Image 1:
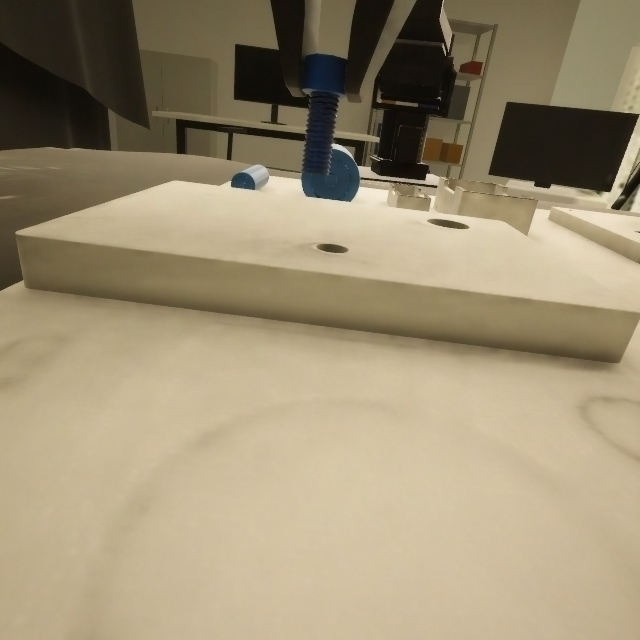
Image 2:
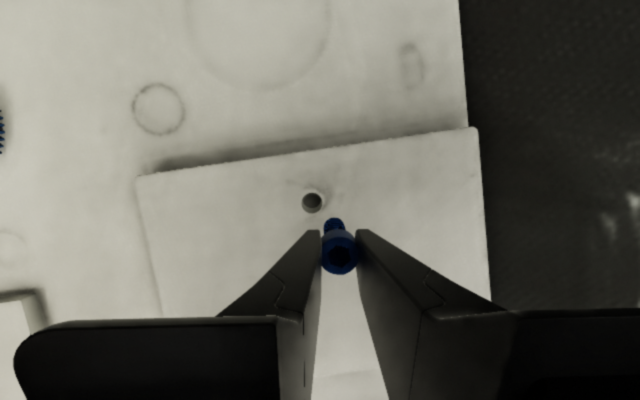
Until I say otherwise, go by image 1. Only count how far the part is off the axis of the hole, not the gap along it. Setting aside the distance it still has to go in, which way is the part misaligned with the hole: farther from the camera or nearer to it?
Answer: Farther
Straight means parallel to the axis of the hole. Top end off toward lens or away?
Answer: away
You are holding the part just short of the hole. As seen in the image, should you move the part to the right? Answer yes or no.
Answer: Yes
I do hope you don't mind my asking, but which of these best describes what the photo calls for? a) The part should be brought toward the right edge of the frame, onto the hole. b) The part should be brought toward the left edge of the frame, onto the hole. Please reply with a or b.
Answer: a
